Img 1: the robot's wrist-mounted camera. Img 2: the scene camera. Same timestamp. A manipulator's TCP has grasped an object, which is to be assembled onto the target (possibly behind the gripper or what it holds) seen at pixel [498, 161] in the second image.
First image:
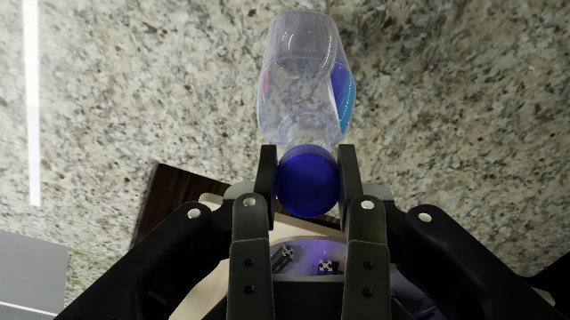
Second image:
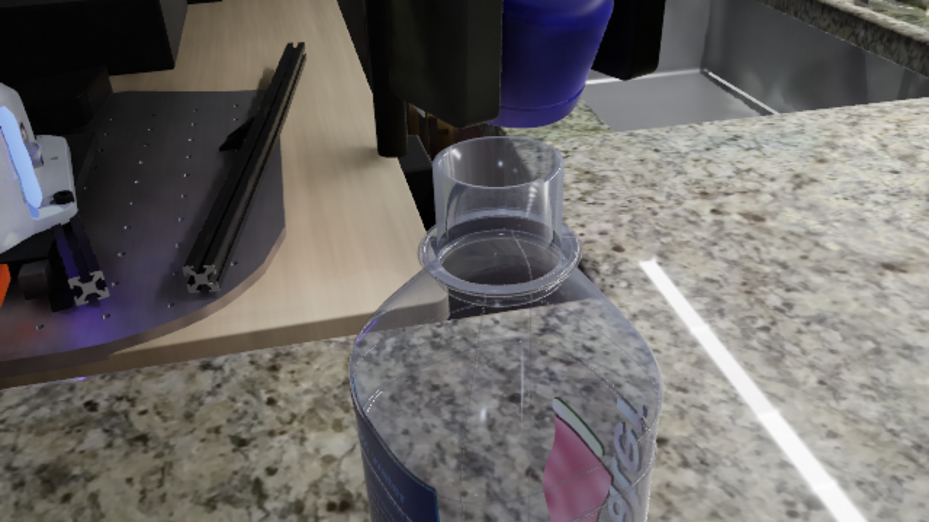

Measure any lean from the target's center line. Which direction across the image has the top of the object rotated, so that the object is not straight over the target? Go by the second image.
Right
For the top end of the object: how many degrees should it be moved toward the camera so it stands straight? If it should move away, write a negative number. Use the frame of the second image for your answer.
-17.9°
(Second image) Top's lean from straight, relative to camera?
17.9° toward the camera.
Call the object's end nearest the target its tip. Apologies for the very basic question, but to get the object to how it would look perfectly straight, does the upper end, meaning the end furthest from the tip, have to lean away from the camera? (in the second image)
Yes
